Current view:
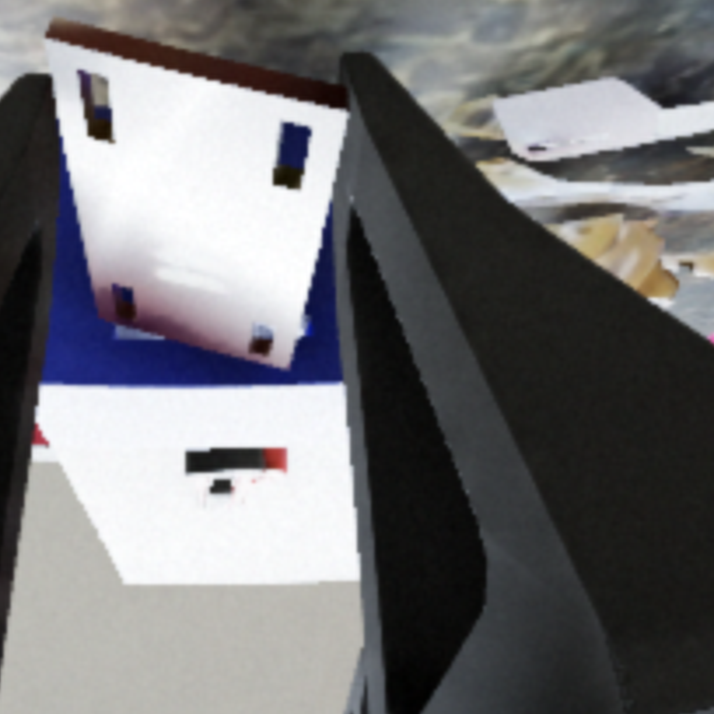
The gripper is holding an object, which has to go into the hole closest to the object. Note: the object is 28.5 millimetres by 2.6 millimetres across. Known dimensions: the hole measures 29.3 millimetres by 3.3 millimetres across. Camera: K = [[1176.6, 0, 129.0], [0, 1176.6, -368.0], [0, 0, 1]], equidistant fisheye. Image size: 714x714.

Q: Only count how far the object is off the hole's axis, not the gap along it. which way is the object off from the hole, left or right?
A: left
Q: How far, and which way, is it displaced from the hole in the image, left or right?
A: 2.6 mm left
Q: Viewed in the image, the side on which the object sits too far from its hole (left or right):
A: Left
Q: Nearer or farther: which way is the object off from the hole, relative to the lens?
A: Nearer
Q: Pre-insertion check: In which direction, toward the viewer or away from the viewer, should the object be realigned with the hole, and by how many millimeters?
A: Away from the viewer, 2.4 mm
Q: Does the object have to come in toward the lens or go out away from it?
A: out
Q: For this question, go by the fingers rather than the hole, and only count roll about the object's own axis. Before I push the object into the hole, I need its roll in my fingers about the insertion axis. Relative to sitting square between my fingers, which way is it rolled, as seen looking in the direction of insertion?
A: Clockwise
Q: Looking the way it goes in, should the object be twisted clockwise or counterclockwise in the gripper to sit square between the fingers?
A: It should be twisted counterclockwise in the gripper.
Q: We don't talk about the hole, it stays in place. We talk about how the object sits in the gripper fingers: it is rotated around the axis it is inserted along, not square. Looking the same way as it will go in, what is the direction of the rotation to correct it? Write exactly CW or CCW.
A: CCW
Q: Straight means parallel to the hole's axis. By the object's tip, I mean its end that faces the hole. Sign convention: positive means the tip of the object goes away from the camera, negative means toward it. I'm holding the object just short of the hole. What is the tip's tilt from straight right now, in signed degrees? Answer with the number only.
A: -2.6
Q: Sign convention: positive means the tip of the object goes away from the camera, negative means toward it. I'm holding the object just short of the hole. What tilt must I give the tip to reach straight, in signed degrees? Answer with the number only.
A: 2.6
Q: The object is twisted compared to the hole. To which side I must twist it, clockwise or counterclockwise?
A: Counterclockwise
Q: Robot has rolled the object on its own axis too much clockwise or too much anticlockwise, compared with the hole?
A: clockwise
